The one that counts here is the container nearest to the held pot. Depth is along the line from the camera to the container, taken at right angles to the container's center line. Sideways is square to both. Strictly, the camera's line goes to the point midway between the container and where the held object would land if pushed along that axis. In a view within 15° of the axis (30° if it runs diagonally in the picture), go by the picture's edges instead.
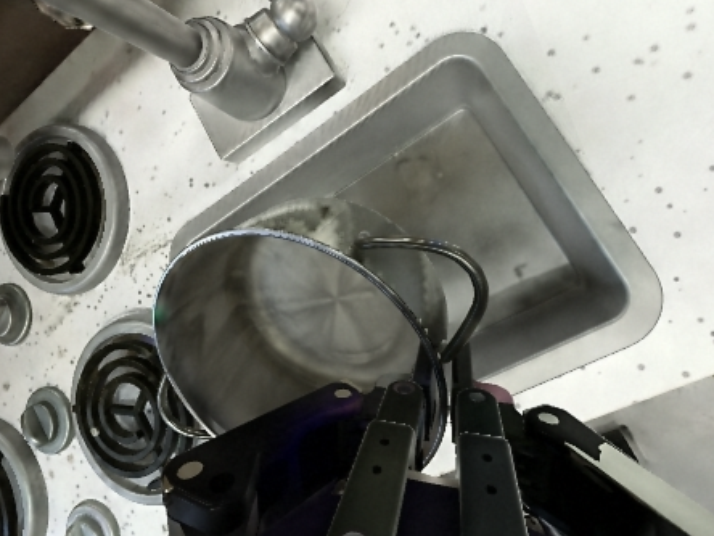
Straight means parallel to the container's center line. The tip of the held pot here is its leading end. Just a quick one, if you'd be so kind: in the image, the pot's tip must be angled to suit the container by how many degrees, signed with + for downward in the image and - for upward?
+18°
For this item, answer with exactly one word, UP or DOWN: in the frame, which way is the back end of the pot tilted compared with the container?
DOWN
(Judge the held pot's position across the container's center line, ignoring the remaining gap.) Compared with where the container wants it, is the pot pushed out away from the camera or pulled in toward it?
Pushed out
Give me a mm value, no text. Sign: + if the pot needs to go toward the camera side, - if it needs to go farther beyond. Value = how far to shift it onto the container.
11.3
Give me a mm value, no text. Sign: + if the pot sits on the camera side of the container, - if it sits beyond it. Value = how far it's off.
-11.3
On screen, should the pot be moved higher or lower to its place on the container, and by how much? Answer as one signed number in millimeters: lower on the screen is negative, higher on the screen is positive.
+5.1 mm
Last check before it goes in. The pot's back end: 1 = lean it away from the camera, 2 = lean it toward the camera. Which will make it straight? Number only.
2
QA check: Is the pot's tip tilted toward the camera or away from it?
The tip is tilted 11° toward the camera.
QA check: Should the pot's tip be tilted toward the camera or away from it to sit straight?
The tip should be tilted 11° away from the camera.
